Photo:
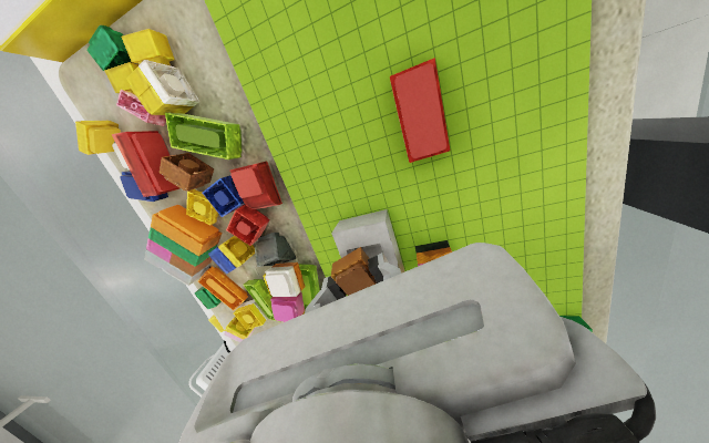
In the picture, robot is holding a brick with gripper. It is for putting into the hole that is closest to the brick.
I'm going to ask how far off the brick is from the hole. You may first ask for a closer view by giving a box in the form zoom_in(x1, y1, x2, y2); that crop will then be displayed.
zoom_in(310, 210, 430, 330)
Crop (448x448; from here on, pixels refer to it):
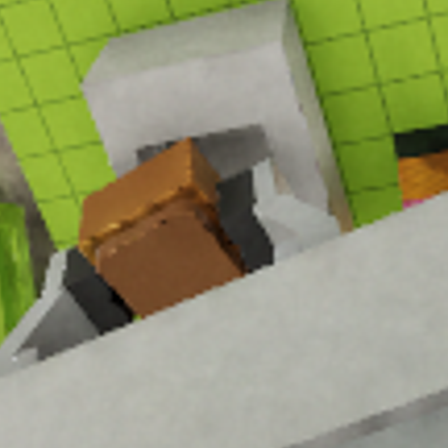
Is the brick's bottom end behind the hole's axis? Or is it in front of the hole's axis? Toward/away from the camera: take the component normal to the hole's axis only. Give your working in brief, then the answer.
Leading end at (171, 212), hole at (216, 192)
Gap along the axis ≈ 7.2 mm
Pushed straight in, it lands at (176, 196)
Its miss has a component of 14.4 px away from the viewer
Scale that way ≈ 3.25 px/mm
Offset = 14.4 / 3.25 = 4.4 mm
Answer: behind
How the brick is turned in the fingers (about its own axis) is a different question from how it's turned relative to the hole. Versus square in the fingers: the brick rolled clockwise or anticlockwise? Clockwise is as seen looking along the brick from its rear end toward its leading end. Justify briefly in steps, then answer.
Across its leading end, its midline runs from (119, 241) to (224, 181)
Square in the fingers, that would run from (116, 237) to (227, 186)
So it's rolled about 6° anticlockwise
Answer: anticlockwise
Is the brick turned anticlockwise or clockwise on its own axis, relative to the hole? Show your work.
Across its leading end, its midline runs from (119, 241) to (224, 181)
Matched to the hole, that would run from (111, 228) to (231, 194)
So it's rolled about 16° anticlockwise
Answer: anticlockwise
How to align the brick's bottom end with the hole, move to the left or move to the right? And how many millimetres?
right, 9.7 mm
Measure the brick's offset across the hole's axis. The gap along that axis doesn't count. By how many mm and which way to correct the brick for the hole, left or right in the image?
9.7 mm right
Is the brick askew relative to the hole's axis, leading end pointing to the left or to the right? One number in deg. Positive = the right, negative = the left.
-11
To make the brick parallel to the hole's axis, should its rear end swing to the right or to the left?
left
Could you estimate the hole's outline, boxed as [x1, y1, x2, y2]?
[134, 122, 297, 255]
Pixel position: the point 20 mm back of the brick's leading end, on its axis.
(172, 264)
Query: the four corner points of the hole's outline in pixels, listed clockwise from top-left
(134, 148), (262, 122), (297, 236), (174, 255)
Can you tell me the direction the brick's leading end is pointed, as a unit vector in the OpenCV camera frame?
[-0.01, -0.41, 0.91]
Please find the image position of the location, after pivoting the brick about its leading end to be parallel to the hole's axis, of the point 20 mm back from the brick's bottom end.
(155, 262)
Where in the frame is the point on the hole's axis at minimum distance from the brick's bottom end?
(212, 208)
